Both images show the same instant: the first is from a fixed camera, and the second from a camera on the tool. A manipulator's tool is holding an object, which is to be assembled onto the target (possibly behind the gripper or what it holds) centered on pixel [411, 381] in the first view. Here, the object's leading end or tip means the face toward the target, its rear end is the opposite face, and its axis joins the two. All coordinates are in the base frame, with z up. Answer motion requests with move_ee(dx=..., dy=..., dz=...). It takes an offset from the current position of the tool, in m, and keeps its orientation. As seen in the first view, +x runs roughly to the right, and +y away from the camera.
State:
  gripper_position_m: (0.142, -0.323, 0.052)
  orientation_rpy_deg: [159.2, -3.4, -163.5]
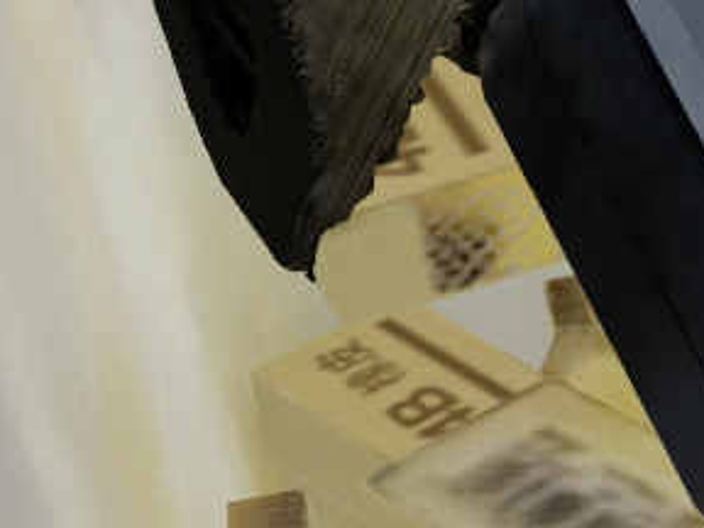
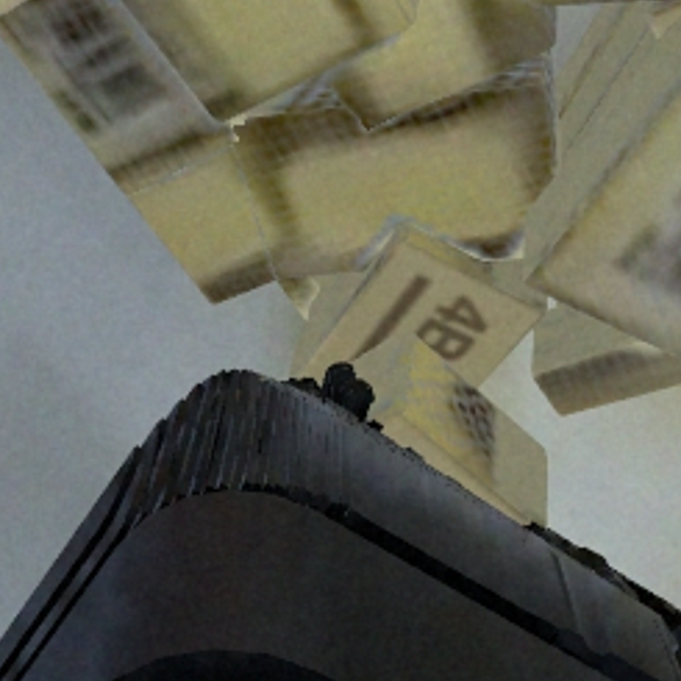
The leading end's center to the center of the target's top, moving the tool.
move_ee(dx=-0.003, dy=-0.003, dz=-0.016)
